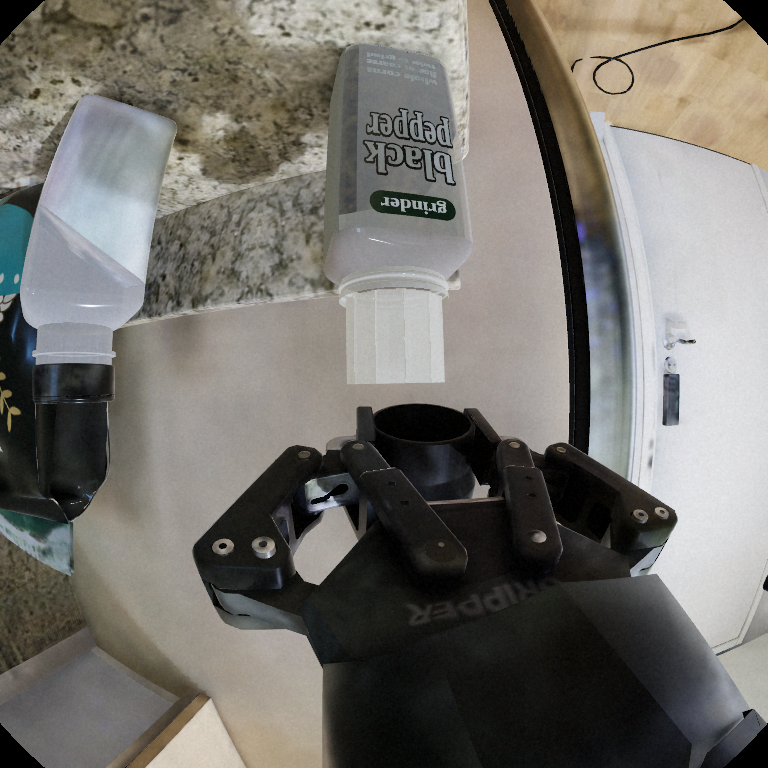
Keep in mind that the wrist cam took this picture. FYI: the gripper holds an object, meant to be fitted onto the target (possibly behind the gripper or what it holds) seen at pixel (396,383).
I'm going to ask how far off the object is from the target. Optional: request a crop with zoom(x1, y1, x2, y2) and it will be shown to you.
zoom(240, 290, 530, 580)
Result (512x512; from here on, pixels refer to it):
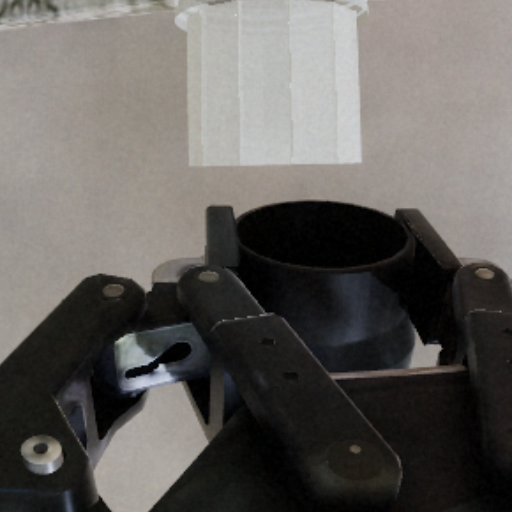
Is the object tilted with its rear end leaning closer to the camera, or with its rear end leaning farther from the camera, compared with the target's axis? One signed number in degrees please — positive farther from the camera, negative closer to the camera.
17
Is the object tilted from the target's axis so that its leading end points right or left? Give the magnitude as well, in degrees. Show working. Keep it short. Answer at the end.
Leading end at (321, 230)
30 mm back along its center line: (315, 332)
If it were straight, that would be at (322, 346)
The difference has a component of 5.3 px left
At about 3.81 px/mm, that's 5.3 / 3.81 = 1.4 mm
Its rear end leans asin(1.4 / 30) = 3° that way, so its leading end points right
=> 3 degrees right
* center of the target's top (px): (276, 165)
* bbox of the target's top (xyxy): [190, 163, 361, 166]
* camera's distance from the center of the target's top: 14.9 cm
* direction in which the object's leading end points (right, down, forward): [0.01, -0.96, -0.29]
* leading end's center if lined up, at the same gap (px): (277, 233)
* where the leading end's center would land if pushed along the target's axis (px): (321, 164)
